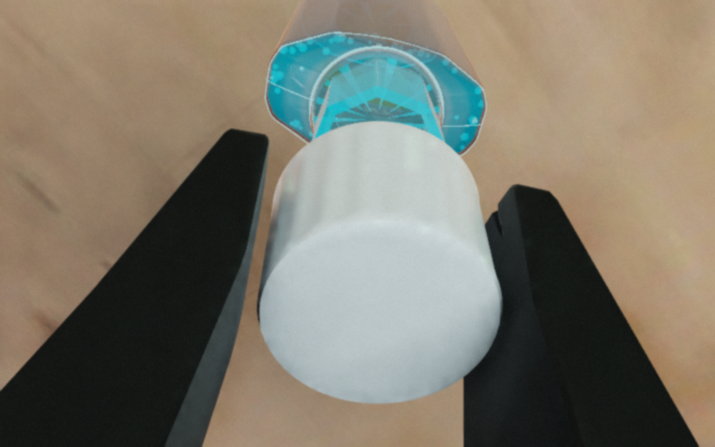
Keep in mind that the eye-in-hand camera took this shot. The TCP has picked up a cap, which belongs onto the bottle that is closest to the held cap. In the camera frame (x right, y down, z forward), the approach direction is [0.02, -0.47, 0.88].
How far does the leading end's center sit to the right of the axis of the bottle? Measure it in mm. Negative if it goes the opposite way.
-0.5
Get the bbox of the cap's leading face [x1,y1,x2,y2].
[273, 119, 478, 293]
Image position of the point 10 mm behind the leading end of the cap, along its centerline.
[377, 267]
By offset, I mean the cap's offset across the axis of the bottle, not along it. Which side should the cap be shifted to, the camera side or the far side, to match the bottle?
The camera side, 1.6 mm.
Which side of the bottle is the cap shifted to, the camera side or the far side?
The far side, 1.6 mm.
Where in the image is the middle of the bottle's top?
[378, 153]
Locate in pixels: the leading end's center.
[375, 213]
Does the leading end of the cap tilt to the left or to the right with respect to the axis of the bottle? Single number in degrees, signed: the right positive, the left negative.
0
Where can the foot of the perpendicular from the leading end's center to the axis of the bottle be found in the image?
[379, 200]
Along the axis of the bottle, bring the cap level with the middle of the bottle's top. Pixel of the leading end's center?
[374, 165]
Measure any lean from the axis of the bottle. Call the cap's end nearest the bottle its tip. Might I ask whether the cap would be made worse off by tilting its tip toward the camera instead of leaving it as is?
Yes
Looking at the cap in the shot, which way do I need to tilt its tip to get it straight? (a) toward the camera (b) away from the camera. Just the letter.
b
